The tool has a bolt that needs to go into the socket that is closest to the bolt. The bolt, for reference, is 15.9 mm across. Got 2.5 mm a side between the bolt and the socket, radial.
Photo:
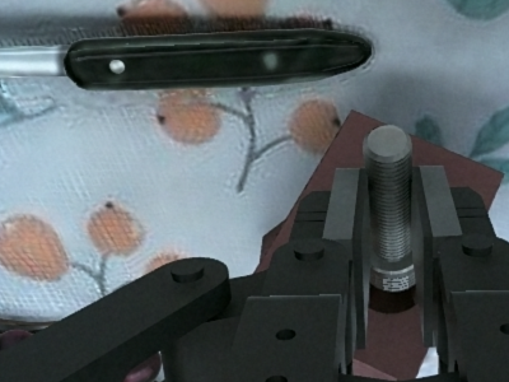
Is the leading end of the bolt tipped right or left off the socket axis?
Right

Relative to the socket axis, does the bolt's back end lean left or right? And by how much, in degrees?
8° left

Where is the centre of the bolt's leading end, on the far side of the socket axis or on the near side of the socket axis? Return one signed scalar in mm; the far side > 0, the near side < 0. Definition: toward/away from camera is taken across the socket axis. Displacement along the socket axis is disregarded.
-0.1

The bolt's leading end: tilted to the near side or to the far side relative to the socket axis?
Near side

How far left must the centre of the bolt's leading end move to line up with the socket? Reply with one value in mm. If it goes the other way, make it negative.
0.6

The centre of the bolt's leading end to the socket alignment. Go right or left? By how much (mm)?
0.6 mm left

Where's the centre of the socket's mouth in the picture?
(388, 275)

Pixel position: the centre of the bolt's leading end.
(393, 264)

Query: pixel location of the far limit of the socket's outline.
(396, 240)

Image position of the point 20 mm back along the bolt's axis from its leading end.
(391, 221)

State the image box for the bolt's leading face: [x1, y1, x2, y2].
[361, 237, 425, 293]

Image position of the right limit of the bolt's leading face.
(425, 269)

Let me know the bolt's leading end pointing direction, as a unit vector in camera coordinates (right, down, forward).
[0.05, 0.57, 0.82]

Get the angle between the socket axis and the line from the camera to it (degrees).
24

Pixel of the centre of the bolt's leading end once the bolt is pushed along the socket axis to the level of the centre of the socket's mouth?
(390, 276)

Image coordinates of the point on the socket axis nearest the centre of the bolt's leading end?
(391, 263)

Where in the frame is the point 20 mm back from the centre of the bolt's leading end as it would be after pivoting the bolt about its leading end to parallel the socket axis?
(401, 228)
